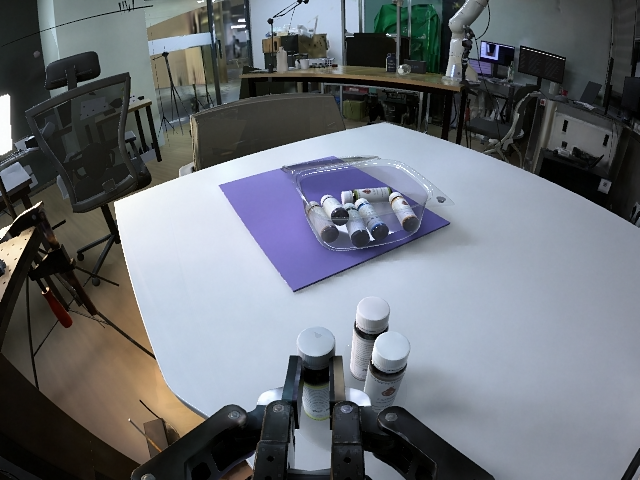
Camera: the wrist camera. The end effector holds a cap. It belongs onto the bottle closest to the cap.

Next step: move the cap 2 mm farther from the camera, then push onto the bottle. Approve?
Not yet. That move goes the wrong way. Shift the cap 2 mm closer to the camera. Then guide it straight on.
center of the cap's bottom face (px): [316, 354]
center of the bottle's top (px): [316, 360]
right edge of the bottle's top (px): [330, 359]
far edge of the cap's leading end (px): [315, 339]
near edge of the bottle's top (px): [317, 371]
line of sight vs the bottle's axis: 32°
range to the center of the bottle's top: 18.3 cm
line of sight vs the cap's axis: 33°
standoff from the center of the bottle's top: 3 mm
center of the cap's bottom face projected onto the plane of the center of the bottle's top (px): [316, 356]
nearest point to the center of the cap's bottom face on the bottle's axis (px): [316, 357]
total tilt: 1°
